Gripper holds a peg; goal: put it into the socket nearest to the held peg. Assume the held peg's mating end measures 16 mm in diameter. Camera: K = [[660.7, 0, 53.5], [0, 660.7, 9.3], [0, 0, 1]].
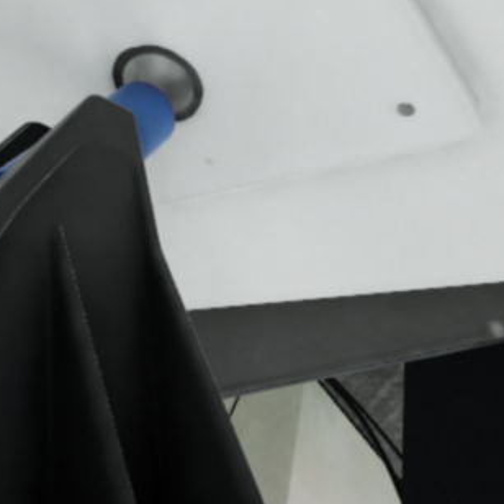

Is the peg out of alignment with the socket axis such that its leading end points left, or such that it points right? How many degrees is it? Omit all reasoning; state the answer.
Right, 14 deg
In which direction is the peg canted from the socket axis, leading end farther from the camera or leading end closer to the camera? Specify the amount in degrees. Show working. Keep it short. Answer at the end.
Leading end at [144, 113]
10 mm back along its center line: [123, 129]
If it were straight, that would be at [130, 140]
The difference has a component of 5.6 px closer to the camera
At about 3.17 px/mm, that's 5.6 / 3.17 = 1.8 mm
Its back end leans asin(1.8 / 10) = 10° that way, so its leading end points farther from the camera
Answer: Farther, 10 deg
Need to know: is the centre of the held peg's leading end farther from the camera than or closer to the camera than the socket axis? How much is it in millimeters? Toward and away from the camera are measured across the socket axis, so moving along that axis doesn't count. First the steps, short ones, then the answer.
Leading end at [144, 113], socket at [157, 84]
Gap along the axis ≈ 5.2 mm
Pushed straight in, it lands at [151, 99]
Its miss has a component of 15.6 px farther from the camera
Scale that way ≈ 3.16 px/mm
Offset = 15.6 / 3.16 = 4.9 mm
Answer: Farther, 4.9 mm
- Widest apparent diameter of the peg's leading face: 70 px
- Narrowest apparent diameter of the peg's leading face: 55 px
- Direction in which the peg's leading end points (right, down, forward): [0.57, -0.23, 0.79]
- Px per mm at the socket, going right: 4.4
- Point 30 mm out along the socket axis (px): [111, 172]
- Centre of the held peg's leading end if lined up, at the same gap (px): [150, 98]
